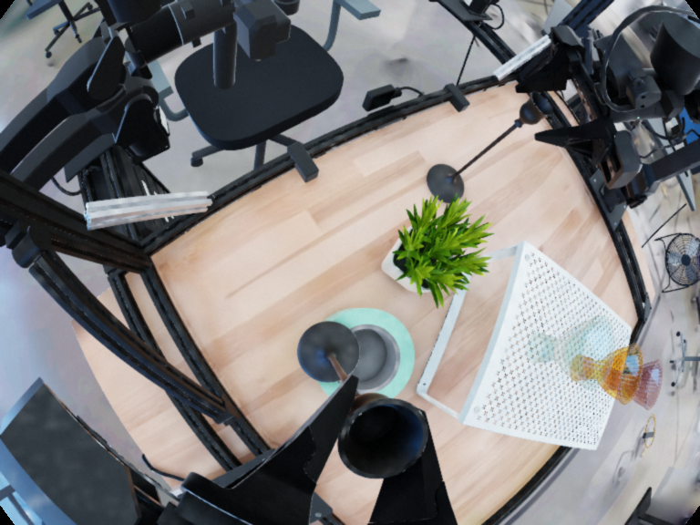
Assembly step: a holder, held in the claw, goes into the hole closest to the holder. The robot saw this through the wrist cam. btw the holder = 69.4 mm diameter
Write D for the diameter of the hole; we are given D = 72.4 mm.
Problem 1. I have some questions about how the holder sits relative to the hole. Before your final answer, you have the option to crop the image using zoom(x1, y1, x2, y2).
zoom(220, 230, 450, 460)
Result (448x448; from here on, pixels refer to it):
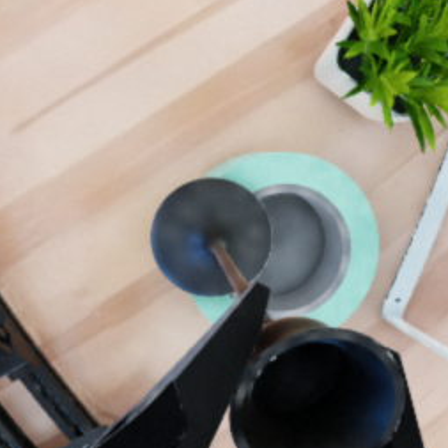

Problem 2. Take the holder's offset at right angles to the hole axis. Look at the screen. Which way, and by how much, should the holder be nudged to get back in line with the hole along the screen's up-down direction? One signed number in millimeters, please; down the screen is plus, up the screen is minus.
+11.0 mm

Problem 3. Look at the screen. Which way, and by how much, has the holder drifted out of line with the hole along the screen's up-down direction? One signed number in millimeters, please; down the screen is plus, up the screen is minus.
-11.0 mm

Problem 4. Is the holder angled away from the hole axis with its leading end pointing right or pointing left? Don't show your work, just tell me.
right

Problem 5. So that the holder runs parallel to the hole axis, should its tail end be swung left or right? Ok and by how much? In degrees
right, 2 degrees

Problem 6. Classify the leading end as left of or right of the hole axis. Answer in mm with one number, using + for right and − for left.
-43.6

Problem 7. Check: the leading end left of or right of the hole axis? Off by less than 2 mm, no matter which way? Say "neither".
left

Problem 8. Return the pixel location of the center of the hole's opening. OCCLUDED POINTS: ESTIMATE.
(284, 253)

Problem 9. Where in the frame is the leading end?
(211, 237)

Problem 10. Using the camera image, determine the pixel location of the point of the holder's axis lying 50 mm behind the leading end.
(220, 252)

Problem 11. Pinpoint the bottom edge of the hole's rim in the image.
(284, 311)

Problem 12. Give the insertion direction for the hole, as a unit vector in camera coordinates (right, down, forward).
[-0.18, 0.15, 0.97]

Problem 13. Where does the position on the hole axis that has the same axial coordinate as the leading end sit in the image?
(285, 253)

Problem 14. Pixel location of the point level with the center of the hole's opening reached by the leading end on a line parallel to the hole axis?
(210, 236)

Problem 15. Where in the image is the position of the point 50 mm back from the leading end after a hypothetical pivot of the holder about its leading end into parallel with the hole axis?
(223, 252)
